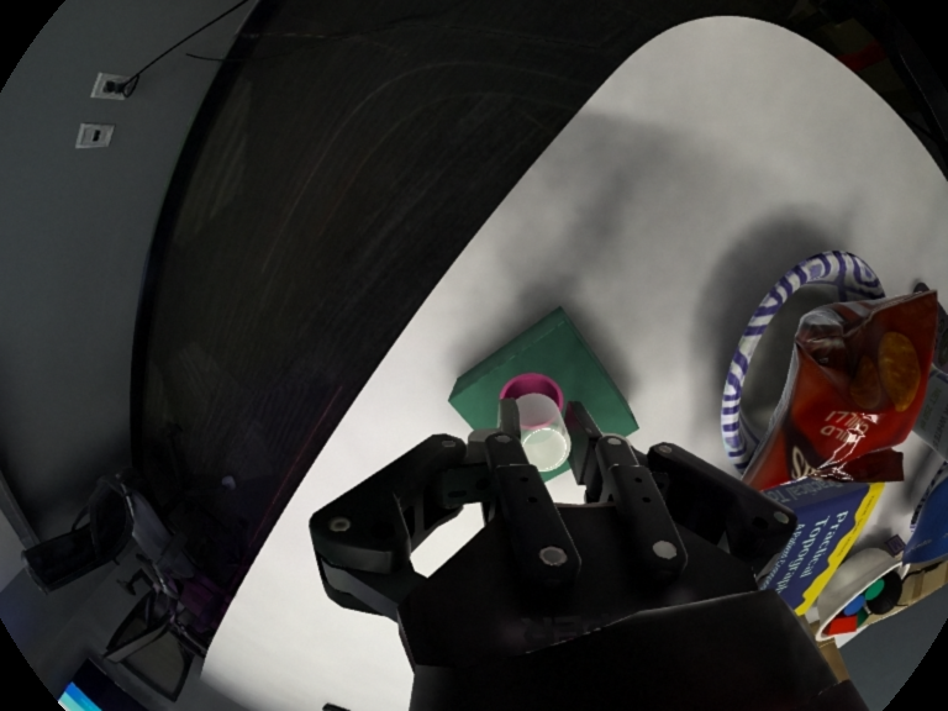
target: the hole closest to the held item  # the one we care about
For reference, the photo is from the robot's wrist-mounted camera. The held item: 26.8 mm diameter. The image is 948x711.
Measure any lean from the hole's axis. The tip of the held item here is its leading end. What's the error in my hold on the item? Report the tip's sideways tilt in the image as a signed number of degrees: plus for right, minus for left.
-7.7°

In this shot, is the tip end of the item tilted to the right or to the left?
It's tilted to the left.

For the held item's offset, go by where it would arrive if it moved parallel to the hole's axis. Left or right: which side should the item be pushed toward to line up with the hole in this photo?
left

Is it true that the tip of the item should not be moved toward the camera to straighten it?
No

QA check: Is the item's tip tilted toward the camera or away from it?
The tip is tilted 10.8° away from the camera.

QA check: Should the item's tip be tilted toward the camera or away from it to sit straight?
The tip should be tilted 10.8° toward the camera.

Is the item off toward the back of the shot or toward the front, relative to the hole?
Toward the back

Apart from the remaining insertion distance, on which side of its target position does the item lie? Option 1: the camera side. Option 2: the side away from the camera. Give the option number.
2
